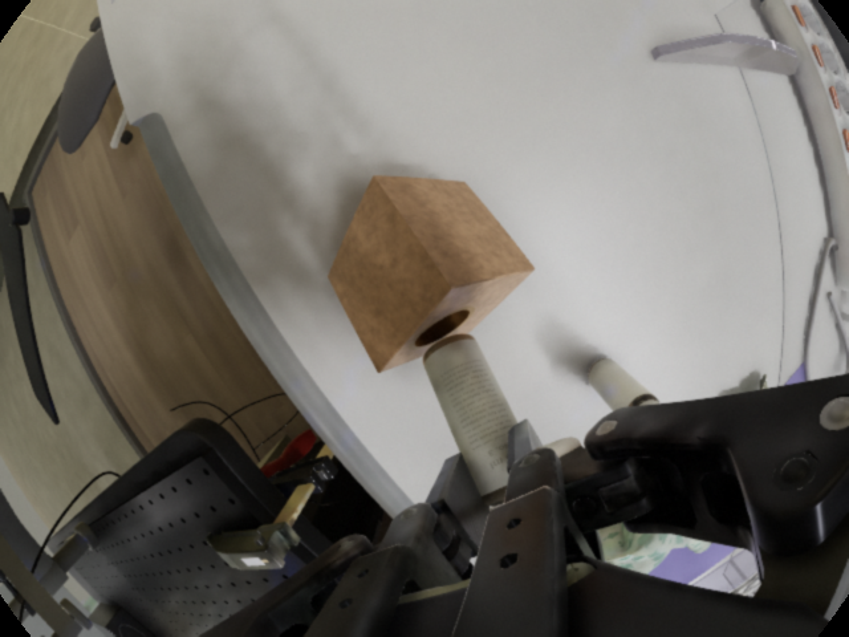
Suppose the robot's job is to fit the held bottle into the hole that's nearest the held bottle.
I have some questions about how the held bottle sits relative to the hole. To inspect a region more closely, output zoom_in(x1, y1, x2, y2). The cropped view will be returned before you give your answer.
zoom_in(340, 220, 630, 510)
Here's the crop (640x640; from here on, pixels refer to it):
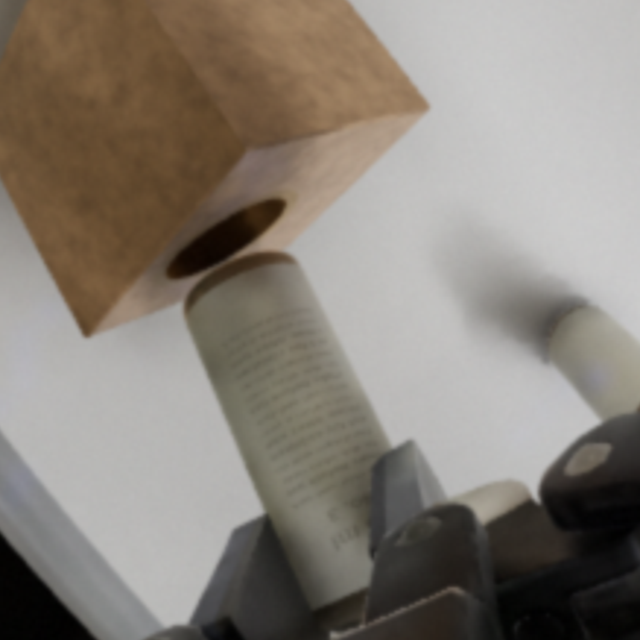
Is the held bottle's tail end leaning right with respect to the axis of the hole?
no
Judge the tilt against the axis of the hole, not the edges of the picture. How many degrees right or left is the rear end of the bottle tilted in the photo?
6.2° left.
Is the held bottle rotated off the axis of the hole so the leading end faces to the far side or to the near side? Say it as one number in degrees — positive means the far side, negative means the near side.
14.0
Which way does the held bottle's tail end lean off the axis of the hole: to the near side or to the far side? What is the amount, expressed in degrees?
near side, 14.0°
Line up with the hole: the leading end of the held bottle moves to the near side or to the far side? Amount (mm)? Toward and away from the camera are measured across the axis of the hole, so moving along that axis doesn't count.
Can't tell exactly from this view: probably between 6 mm to the near side and 4 mm to the far side. A closer look or another angle would help.
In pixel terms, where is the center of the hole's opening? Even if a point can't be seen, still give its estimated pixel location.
(226, 240)
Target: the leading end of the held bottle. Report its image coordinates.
(238, 284)
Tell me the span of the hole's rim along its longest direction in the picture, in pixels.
142 px
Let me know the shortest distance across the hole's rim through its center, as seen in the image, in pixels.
35 px
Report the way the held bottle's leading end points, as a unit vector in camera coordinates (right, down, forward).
[-0.35, -0.78, 0.51]
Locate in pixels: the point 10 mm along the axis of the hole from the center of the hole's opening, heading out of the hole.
(254, 284)
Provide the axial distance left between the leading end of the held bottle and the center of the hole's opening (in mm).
9 mm
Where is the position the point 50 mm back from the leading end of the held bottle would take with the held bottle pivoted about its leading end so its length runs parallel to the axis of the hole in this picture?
(381, 515)
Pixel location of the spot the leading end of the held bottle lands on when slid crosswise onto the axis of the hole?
(250, 277)
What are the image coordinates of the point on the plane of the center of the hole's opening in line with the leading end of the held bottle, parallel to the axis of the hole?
(215, 246)
